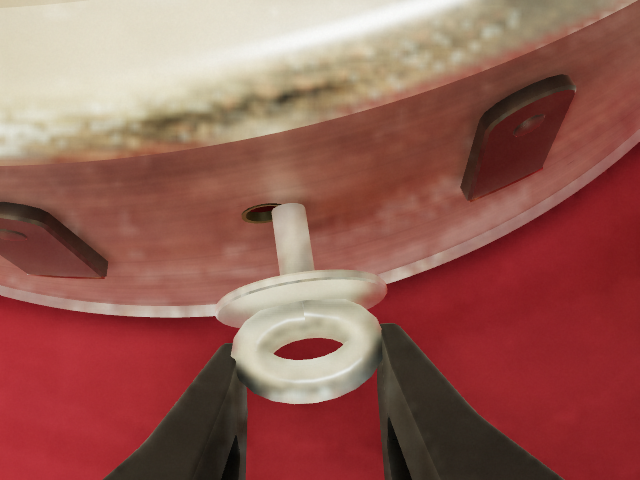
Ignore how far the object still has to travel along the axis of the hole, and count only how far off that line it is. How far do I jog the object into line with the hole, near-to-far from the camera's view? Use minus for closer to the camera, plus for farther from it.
+3.8 mm
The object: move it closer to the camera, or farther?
Farther
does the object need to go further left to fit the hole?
yes
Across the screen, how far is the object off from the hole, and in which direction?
4.0 mm to the right
